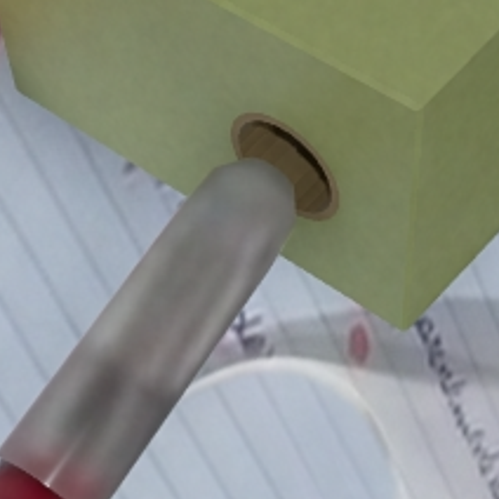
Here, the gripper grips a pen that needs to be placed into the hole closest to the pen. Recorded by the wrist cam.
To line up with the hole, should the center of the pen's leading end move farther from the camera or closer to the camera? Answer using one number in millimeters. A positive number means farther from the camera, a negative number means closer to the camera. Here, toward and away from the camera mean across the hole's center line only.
0.6
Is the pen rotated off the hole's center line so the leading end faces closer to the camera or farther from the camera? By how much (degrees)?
7° closer
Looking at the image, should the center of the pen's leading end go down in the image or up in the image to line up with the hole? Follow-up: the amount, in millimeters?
0.5 mm down
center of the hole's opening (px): (284, 167)
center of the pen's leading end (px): (272, 171)
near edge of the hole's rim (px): (305, 146)
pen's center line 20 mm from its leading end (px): (161, 325)
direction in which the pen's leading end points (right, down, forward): [0.59, -0.80, 0.15]
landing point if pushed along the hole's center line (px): (282, 161)
